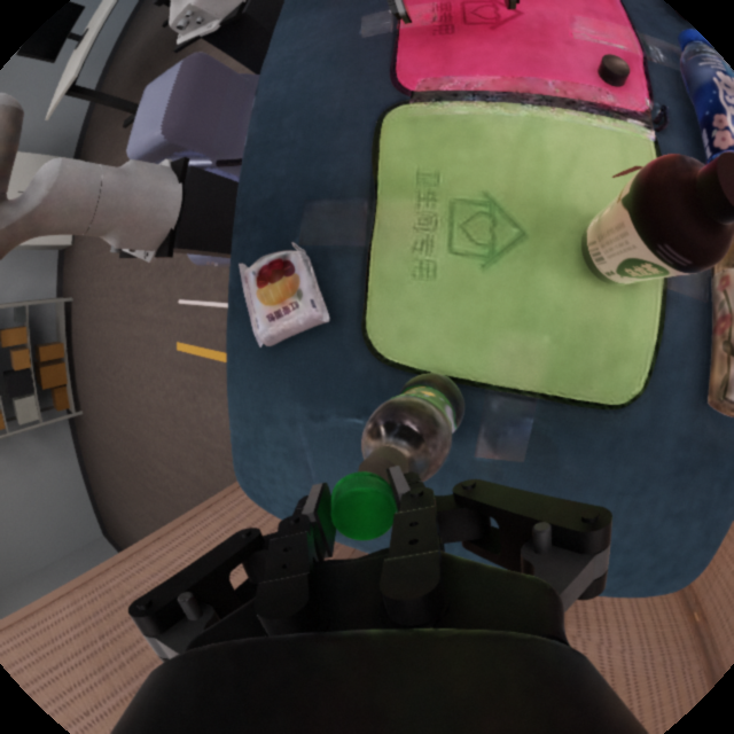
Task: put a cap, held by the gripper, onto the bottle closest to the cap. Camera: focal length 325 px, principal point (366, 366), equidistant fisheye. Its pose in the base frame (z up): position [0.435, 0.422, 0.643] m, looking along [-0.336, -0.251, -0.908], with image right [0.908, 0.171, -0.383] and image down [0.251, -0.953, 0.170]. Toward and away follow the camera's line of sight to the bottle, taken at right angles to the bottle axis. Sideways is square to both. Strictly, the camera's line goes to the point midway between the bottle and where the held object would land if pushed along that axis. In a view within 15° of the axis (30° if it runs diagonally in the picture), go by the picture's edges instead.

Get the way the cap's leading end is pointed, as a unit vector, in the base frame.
[-0.42, -0.14, -0.90]
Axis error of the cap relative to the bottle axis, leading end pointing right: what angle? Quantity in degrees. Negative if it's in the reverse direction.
-20
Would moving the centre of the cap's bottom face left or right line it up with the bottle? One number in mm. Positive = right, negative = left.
0
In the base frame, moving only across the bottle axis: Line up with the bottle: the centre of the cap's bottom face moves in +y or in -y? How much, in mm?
0 mm
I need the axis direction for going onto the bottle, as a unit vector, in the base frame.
[0.00, 0.00, -1.00]
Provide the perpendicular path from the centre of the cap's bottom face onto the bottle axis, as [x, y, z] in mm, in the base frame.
[0.4, 0.2, 0.0]
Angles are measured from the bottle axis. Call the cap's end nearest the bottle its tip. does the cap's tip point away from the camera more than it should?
yes
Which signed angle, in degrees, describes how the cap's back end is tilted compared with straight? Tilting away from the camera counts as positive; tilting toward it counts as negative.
-17°
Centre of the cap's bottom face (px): (362, 497)
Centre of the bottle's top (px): (379, 477)
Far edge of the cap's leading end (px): (348, 520)
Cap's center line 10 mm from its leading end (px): (363, 508)
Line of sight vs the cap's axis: 30°
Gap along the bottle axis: 23 mm
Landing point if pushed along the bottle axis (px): (378, 477)
